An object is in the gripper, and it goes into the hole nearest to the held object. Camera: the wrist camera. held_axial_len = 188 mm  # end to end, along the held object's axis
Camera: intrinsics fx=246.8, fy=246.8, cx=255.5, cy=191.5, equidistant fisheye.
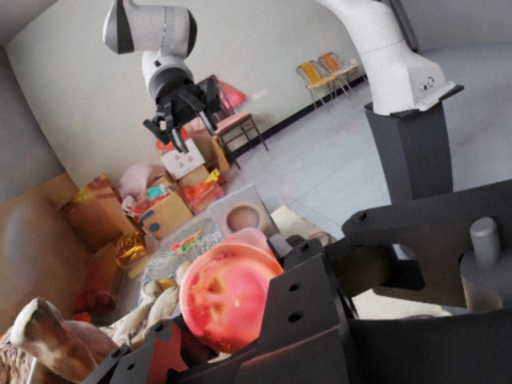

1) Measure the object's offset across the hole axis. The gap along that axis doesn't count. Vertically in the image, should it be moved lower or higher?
Higher
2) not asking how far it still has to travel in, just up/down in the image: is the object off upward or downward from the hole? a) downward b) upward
a
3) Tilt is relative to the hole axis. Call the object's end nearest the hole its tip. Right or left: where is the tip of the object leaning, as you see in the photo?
right
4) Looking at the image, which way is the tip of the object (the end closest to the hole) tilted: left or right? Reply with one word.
right
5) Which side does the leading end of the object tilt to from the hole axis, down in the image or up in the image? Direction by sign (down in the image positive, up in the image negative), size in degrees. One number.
11.1
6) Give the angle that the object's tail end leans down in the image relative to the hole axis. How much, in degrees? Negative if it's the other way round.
-11.1
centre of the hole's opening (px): x=243, y=222
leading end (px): x=249, y=244
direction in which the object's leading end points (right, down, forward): [0.00, 0.12, 0.99]
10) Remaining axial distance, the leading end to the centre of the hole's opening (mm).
Can't tell exactly from nearly end-on: roughly 0 to 26 mm. A side view would help.
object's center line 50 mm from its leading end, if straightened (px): x=252, y=260
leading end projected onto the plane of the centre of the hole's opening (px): x=249, y=242
